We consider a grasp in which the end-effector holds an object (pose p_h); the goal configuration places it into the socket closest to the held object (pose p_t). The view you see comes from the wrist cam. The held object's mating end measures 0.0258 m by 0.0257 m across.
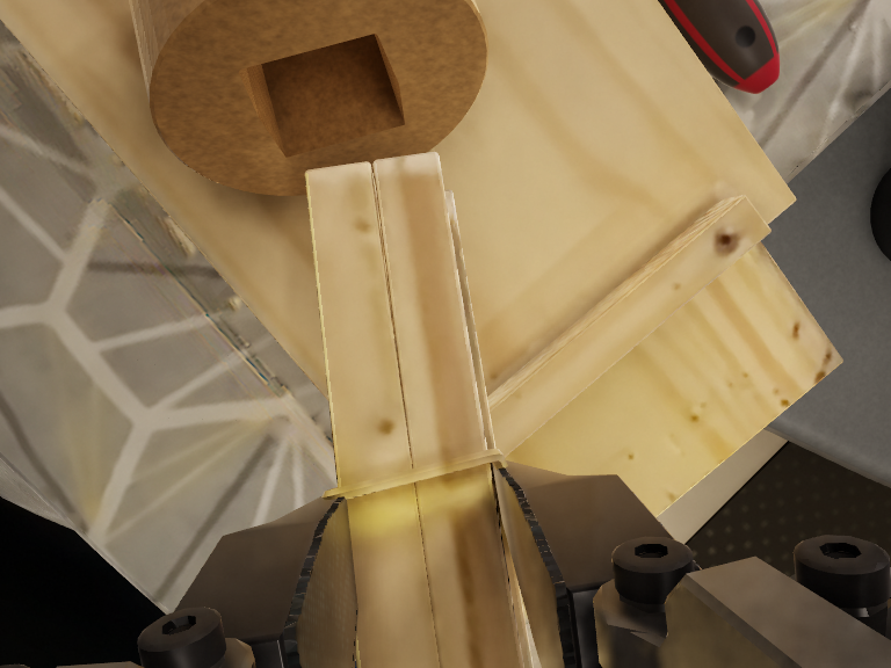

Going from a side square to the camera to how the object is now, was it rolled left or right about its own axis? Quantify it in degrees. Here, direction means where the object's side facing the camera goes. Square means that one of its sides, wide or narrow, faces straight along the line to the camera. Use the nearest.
Left, 1.5 degrees

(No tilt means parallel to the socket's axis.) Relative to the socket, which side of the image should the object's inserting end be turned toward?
Left

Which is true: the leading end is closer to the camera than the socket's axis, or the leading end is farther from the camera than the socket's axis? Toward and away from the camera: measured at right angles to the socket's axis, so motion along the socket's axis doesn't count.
Farther

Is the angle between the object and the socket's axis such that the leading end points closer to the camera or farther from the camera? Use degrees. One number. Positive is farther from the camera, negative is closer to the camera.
-0.3

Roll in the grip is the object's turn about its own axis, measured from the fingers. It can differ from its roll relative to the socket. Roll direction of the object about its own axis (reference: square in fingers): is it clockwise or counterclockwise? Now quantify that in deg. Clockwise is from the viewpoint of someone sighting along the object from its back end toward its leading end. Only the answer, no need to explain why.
Clockwise, 0.2 degrees

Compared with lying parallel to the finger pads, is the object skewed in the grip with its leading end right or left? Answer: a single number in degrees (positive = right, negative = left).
-0.1

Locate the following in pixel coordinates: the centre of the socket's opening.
(329, 100)

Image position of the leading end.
(384, 195)

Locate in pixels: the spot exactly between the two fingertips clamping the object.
(427, 488)

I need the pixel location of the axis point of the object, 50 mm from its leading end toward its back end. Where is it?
(421, 456)

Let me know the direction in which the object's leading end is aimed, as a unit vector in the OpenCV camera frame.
[-0.15, -0.93, 0.33]

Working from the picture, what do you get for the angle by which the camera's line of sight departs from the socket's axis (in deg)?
51.4 degrees

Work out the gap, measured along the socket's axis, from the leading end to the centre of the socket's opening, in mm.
20.3 mm

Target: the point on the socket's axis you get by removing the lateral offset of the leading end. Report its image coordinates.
(356, 188)

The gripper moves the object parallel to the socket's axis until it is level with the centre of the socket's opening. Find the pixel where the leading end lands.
(358, 110)

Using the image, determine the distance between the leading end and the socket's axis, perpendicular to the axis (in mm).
7.1 mm
